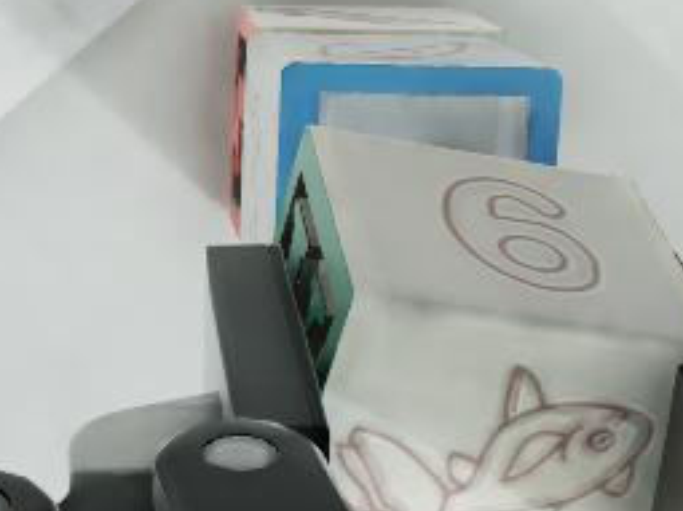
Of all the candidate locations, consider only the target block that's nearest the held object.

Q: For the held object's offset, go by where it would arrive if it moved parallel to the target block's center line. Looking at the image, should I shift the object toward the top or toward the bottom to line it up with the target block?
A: Shift it toward the top of the image.

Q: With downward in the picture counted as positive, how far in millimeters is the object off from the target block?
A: +3 mm

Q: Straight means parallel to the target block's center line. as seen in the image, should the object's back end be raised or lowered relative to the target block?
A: it should be raised.

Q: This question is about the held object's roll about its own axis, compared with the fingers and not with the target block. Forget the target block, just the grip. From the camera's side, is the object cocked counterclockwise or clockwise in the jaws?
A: clockwise

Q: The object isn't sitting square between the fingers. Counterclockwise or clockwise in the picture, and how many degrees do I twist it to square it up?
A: Counterclockwise, 12°

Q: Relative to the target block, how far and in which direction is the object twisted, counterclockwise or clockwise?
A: It's twisted 9° clockwise.

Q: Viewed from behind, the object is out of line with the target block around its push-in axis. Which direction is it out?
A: Clockwise

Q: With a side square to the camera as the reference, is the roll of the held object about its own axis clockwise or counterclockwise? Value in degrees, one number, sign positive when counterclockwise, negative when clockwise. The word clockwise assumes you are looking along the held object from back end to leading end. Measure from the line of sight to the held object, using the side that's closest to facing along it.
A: -32
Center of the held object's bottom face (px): [421, 288]
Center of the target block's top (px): [415, 202]
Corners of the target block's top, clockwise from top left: [281, 61], [567, 67], [543, 337], [267, 333]
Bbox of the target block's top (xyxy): [267, 61, 567, 337]
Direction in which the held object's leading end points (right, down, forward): [-0.02, -0.53, 0.85]
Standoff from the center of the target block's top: 27 mm
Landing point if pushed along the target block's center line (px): [373, 227]
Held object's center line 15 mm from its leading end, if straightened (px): [456, 330]
